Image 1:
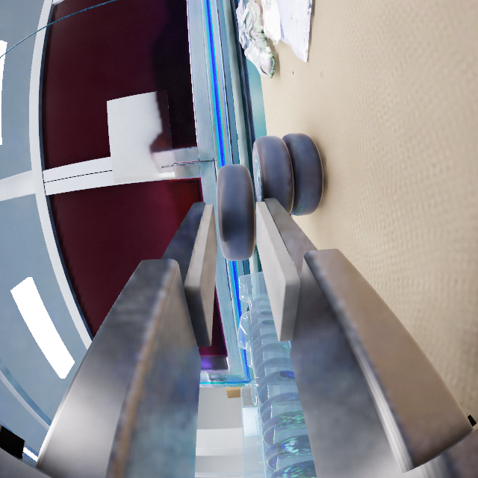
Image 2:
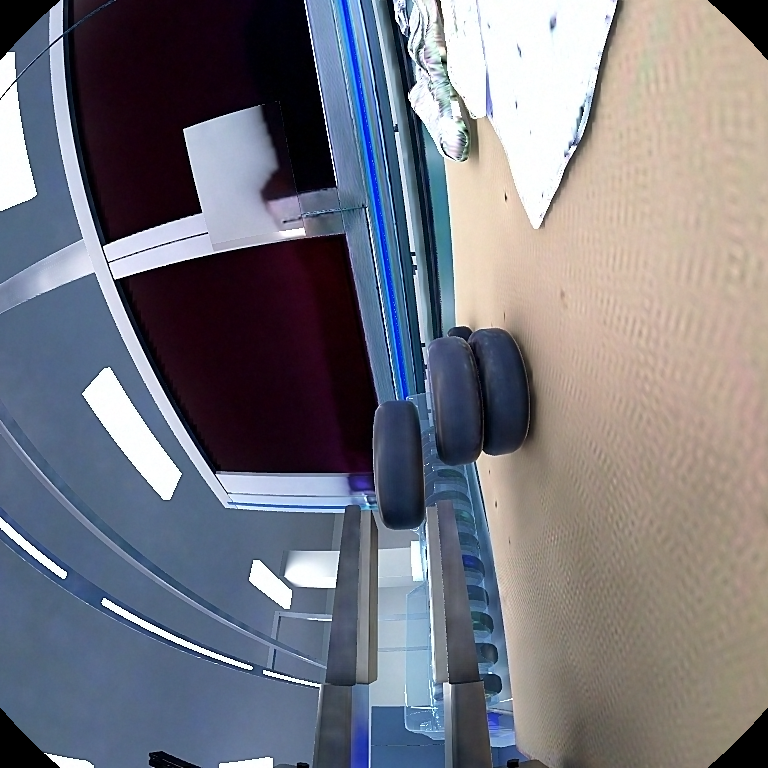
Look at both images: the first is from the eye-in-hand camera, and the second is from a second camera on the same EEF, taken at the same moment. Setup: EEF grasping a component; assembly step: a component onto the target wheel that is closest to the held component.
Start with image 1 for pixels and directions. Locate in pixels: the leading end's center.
[251, 211]
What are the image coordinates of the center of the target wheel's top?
[256, 178]
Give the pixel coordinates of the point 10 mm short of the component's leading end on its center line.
[229, 212]
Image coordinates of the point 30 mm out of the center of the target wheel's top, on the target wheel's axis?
[198, 185]
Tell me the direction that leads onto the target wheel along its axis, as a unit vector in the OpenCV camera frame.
[0.99, -0.11, 0.01]
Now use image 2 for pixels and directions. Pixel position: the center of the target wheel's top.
[431, 403]
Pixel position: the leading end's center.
[421, 463]
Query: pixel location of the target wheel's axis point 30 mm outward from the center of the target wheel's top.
[345, 412]
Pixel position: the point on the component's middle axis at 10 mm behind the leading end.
[392, 465]
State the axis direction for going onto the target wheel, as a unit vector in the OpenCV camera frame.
[0.99, -0.11, -0.10]
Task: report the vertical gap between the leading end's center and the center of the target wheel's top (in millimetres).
5 mm
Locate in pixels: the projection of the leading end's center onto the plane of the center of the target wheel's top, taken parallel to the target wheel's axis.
[438, 461]
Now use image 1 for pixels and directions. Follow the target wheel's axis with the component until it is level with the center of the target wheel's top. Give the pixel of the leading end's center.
[263, 210]
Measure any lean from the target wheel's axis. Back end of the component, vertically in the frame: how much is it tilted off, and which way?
3°, up
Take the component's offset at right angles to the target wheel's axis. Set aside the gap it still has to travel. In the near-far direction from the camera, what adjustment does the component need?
Move it farther from the camera.
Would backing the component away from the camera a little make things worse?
No
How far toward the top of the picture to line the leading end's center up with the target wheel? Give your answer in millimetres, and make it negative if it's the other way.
16
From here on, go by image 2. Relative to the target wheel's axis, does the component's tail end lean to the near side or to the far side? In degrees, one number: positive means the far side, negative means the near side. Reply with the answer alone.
-2
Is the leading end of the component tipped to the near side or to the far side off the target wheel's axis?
Far side
